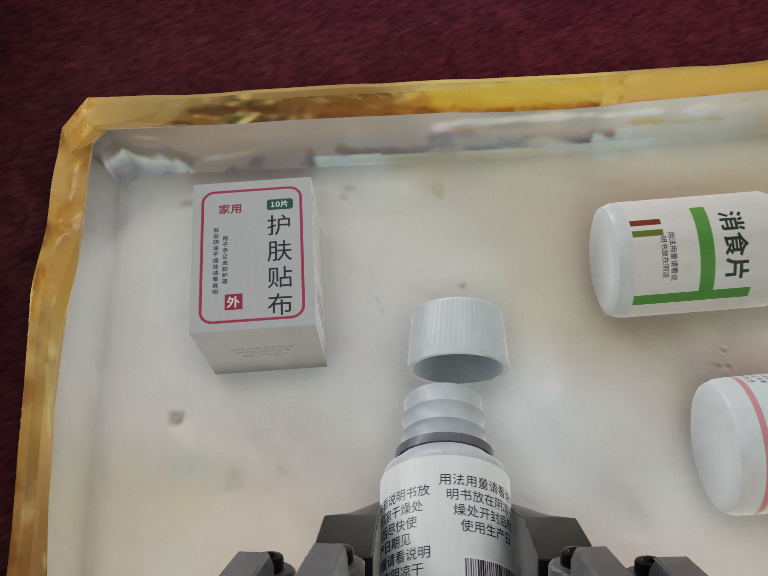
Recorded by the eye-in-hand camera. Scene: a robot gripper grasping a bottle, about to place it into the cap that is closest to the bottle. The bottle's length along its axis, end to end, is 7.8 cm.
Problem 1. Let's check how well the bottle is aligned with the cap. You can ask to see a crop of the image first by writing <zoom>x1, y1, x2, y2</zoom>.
<zoom>210, 186, 600, 576</zoom>
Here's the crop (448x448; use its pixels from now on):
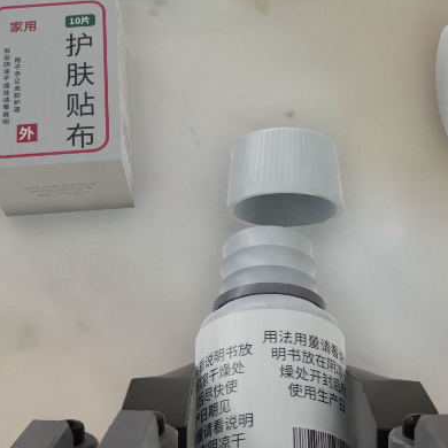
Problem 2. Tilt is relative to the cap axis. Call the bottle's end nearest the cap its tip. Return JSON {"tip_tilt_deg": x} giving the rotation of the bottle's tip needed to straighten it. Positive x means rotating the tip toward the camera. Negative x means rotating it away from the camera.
{"tip_tilt_deg": 14}
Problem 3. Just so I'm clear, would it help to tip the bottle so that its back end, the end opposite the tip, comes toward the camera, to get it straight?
No
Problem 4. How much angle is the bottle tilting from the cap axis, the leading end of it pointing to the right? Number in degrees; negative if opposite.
-1
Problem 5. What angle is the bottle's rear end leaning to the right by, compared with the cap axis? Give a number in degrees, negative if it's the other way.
1
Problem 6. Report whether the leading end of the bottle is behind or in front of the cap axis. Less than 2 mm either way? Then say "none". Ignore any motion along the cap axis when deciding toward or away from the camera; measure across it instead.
none
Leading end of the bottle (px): [267, 249]
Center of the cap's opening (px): [285, 210]
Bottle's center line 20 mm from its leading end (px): [269, 325]
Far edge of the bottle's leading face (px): [268, 271]
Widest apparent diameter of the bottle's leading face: 89 px
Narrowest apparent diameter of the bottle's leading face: 46 px
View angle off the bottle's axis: 59°
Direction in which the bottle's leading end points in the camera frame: [0.02, -0.79, 0.62]
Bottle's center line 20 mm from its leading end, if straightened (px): [268, 332]
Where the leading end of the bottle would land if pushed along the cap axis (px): [267, 210]
